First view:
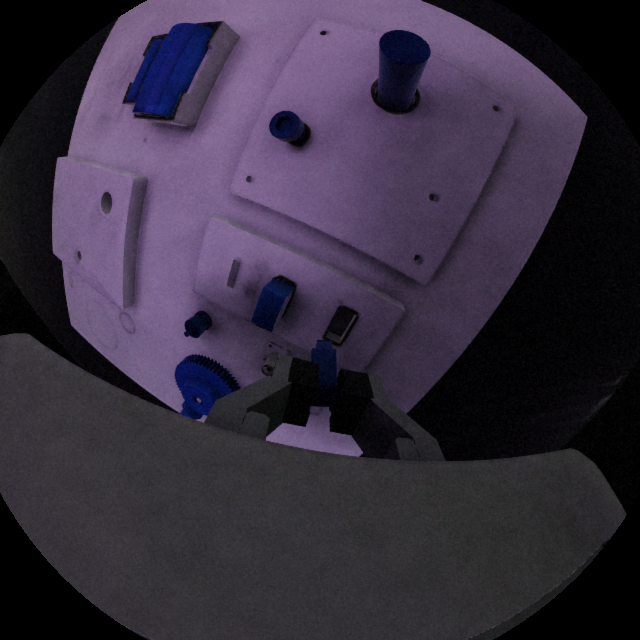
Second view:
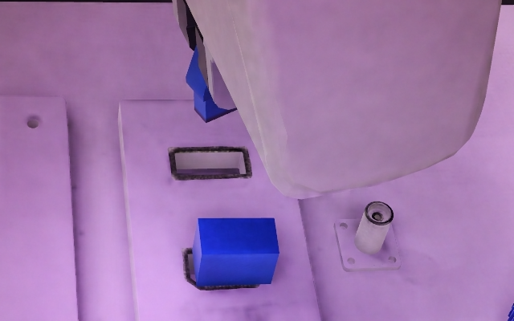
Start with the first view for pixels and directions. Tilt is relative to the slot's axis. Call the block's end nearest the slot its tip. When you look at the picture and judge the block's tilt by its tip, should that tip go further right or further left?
The tip should go further right.

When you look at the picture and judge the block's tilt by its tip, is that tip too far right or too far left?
The tip is too far left.

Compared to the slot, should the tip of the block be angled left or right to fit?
Right.

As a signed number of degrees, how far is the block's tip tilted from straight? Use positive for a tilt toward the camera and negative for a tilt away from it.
-6°

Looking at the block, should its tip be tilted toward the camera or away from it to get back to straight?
toward

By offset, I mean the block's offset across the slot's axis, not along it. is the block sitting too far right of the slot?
no

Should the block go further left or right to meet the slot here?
right

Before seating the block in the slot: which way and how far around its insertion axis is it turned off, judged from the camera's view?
counterclockwise 24°
